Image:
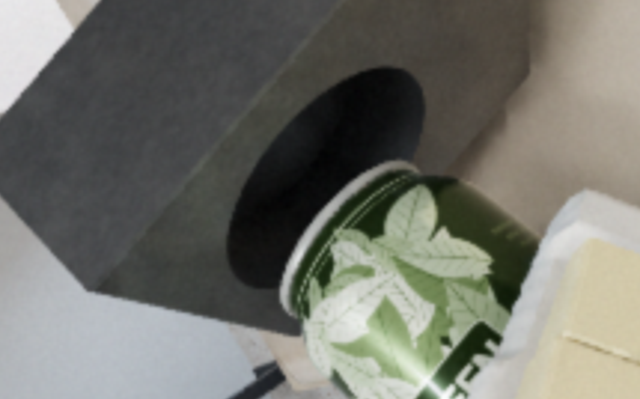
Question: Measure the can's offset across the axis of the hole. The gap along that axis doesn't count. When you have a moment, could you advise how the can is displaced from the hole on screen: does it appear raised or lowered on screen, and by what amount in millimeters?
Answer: Lowered, 7.6 mm
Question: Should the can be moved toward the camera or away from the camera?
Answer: toward the camera
